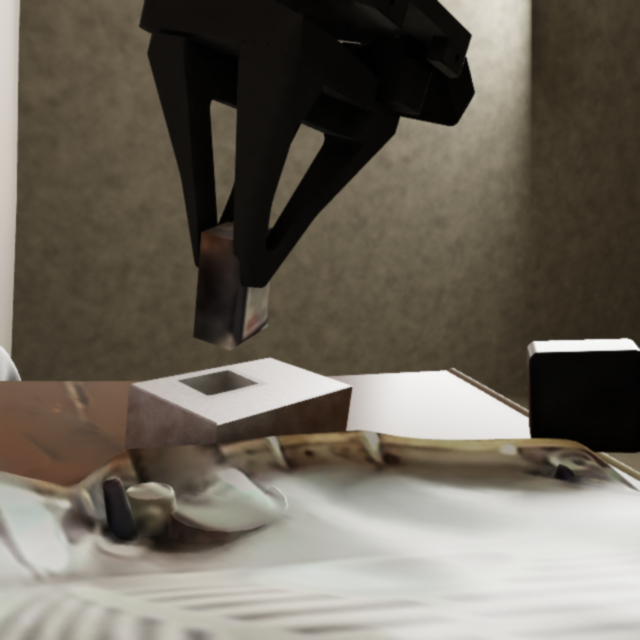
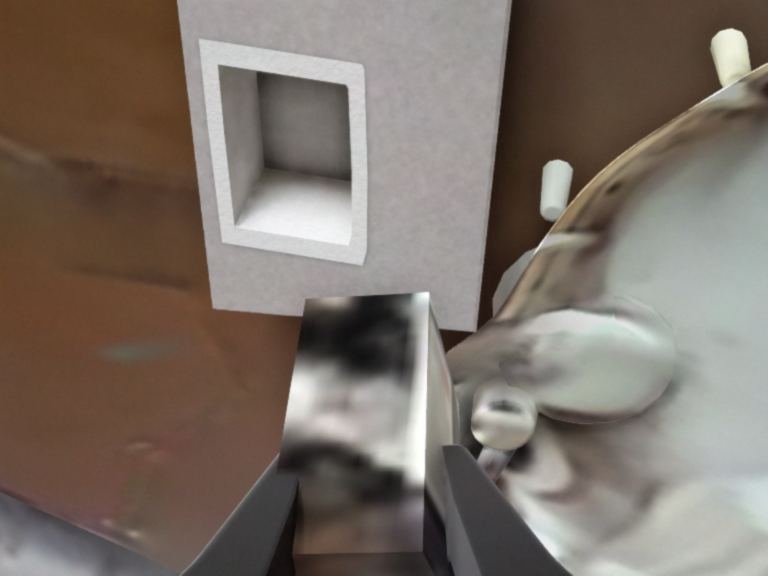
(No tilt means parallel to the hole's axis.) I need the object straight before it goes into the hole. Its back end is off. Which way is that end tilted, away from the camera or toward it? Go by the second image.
Away from the camera.

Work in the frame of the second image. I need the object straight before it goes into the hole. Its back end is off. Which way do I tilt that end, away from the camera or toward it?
Toward the camera.

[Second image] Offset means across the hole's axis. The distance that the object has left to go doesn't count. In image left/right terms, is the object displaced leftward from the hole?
No

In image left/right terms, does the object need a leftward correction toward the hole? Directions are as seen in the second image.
Yes

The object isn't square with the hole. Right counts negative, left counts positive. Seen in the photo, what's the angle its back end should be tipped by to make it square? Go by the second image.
7°

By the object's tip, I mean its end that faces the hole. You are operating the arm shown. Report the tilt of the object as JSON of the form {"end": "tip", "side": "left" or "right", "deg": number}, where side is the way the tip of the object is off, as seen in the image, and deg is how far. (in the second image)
{"end": "tip", "side": "left", "deg": 7}

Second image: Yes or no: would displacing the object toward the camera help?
Yes

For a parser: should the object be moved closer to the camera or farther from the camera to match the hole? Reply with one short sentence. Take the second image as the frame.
It should be moved closer to the camera.

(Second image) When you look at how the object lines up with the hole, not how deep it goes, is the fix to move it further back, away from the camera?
No
